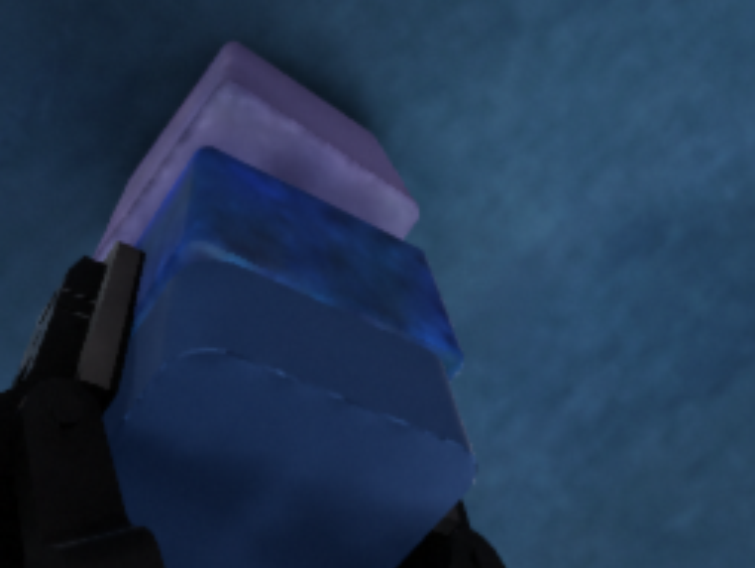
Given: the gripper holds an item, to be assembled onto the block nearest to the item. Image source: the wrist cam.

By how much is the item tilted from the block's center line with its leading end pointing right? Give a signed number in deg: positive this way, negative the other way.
0
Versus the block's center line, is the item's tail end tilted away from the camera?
Yes
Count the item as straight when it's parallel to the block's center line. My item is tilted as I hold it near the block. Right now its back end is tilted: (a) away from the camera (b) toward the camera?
a
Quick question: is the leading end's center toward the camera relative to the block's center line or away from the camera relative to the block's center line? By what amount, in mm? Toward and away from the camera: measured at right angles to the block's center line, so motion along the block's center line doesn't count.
0 mm
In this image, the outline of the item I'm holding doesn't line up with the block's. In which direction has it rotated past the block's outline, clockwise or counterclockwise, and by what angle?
Counterclockwise, 4°.
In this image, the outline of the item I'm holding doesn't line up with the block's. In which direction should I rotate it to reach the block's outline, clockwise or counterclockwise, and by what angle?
Clockwise, 4°.
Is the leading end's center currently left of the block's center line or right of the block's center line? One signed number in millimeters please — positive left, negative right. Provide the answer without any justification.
+1
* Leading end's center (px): (252, 296)
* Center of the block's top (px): (256, 248)
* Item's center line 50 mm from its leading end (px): (254, 505)
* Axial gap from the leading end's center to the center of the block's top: 24 mm
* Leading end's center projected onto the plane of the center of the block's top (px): (251, 248)
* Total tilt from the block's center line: 11°
